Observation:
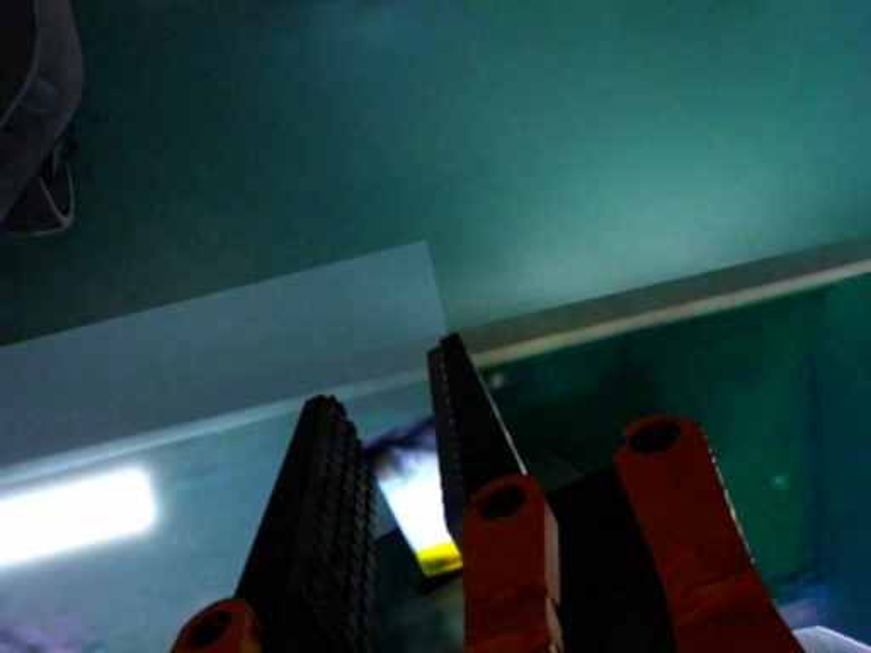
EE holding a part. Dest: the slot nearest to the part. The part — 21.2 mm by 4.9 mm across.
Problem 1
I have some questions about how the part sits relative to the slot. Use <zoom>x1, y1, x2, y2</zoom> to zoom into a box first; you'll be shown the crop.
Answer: <zoom>340, 400, 580, 640</zoom>
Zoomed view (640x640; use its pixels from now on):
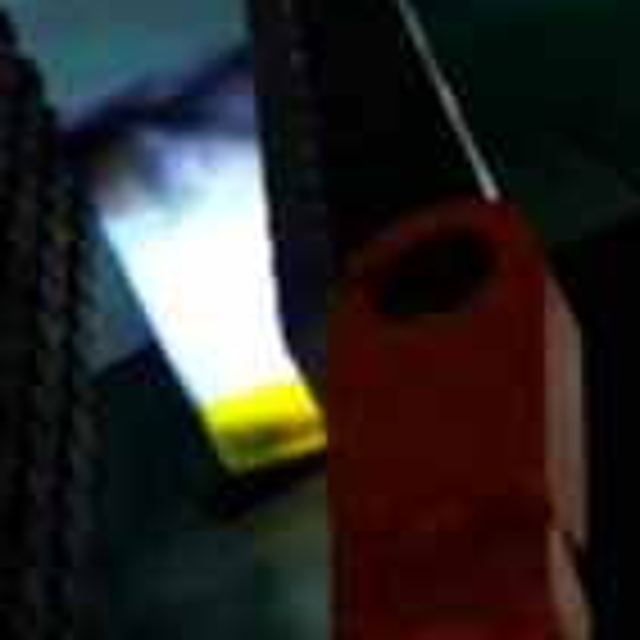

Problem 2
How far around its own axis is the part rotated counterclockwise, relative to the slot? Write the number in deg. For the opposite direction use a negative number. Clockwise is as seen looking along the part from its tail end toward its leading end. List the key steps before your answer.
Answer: Across its leading end, its midline runs from (234, 467) to (471, 400)
Matched to the slot, that would run from (233, 502) to (465, 368)
So it's rolled about 30° clockwise
=> -30

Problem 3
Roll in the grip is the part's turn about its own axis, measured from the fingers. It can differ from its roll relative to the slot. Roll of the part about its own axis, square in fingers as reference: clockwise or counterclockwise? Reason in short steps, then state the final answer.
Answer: Across its leading end, its midline runs from (234, 467) to (471, 400)
Square in the fingers, that would run from (229, 485) to (472, 383)
So it's rolled about 14° clockwise
=> Clockwise

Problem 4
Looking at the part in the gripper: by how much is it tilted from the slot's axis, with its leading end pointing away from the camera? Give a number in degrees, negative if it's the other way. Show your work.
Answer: Leading end at (350, 434)
30 mm back along its center line: (185, 104)
If it were straight, that would be at (197, 108)
The difference has a component of 9.0 px farther from the camera
At about 4.66 px/mm, that's 9.0 / 4.66 = 1.9 mm
Its tail end leans asin(1.9 / 30) = 4° that way, so its leading end points closer to the camera
=> -4

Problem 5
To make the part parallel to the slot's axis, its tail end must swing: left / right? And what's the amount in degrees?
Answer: 1° right

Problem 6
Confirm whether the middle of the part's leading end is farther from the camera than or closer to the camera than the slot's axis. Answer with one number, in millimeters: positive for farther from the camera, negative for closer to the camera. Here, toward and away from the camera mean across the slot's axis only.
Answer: -2.0

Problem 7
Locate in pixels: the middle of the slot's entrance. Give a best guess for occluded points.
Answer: (322, 448)

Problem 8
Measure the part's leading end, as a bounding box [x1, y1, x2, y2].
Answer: [226, 384, 475, 484]

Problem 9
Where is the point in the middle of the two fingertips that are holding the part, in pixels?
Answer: (167, 41)

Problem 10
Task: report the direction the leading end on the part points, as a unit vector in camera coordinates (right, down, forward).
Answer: [0.43, 0.89, 0.18]

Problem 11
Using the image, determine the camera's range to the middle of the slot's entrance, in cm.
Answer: 17.7 cm

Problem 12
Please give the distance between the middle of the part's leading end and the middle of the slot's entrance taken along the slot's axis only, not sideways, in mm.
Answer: 1.2

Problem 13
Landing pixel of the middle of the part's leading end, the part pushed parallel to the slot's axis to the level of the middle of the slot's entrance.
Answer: (356, 446)

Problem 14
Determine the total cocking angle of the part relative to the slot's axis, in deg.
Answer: 4

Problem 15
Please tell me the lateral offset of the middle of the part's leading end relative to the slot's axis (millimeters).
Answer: 3.2
